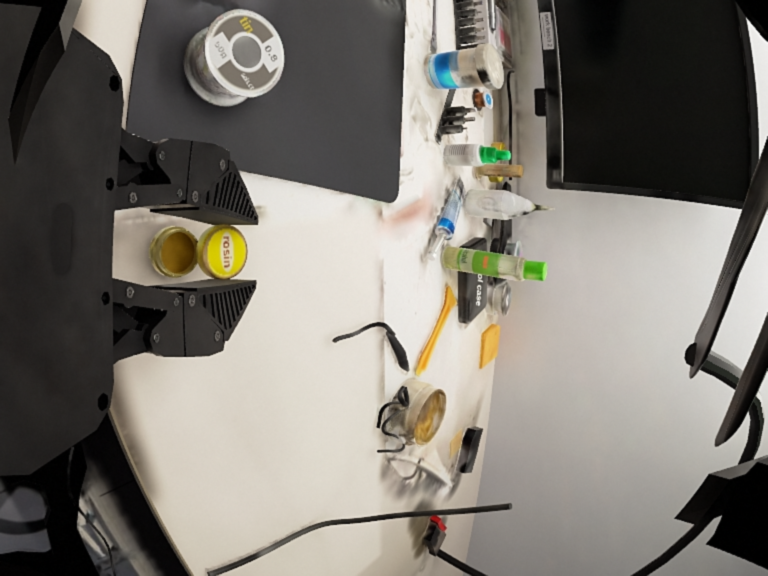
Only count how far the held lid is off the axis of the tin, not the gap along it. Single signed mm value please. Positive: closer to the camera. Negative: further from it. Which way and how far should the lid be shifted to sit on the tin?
15
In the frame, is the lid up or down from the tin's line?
It's up from the line in the frame.
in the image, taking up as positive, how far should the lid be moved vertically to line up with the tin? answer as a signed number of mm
-4 mm
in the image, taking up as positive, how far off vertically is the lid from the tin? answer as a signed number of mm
+4 mm
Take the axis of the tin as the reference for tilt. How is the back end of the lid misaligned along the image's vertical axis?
Tilted up
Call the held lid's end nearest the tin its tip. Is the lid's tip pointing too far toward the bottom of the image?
Yes
